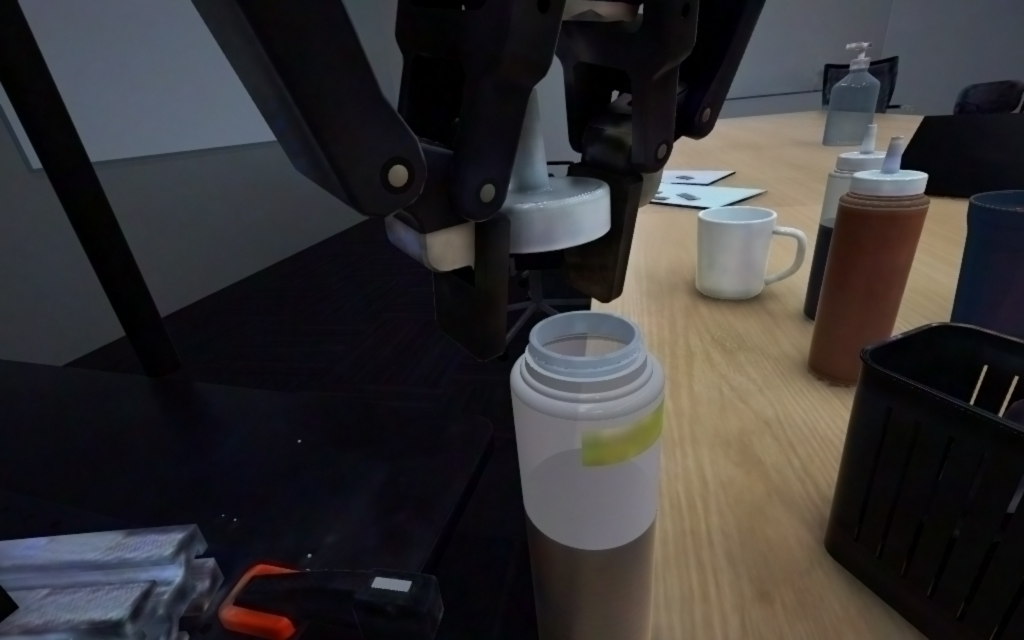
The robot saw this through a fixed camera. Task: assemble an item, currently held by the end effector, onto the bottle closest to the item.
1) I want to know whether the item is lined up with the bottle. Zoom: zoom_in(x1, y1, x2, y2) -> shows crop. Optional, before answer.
zoom_in(310, 140, 720, 550)
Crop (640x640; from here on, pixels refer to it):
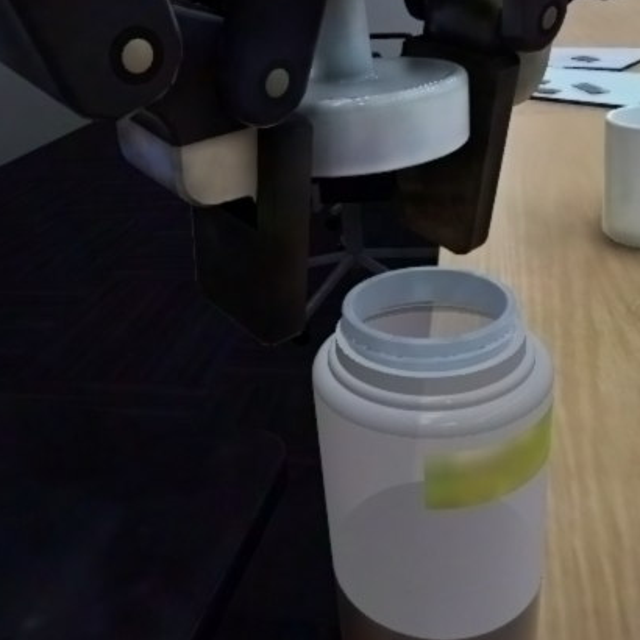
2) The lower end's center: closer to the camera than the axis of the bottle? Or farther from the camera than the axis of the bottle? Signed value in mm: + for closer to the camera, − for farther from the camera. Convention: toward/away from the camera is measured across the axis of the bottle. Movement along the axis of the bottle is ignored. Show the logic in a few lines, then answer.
Lower end at (348, 141), bottle at (428, 300)
Gap along the axis ≈ 34.4 mm
Pushed straight on, it lands at (361, 321)
Its miss has a component of 18.7 px closer to the camera
Scale that way ≈ 2.39 px/mm
Offset = 18.7 / 2.39 = 7.8 mm
Final answer: 7.8
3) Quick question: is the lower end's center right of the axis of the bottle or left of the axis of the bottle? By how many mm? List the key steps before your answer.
Lower end at (348, 141), bottle at (428, 300)
Gap along the axis ≈ 34.4 mm
Pushed straight on, it lands at (361, 321)
Its miss has a component of 67.1 px left
Scale that way ≈ 5.22 px/mm
Offset = 67.1 / 5.22 = 12.9 mm
Final answer: Left, 12.9 mm
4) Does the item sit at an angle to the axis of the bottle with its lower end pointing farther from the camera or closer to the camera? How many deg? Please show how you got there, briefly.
If it were straight, the item would be seen about 76° from end-on
It's seen about 76° from end-on
Its top leans 76 - 76 = 0°
Final answer: 0°
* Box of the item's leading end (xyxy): [230, 114, 469, 178]
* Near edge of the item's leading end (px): (343, 177)
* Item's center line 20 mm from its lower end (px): (338, 16)
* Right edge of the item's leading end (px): (469, 132)
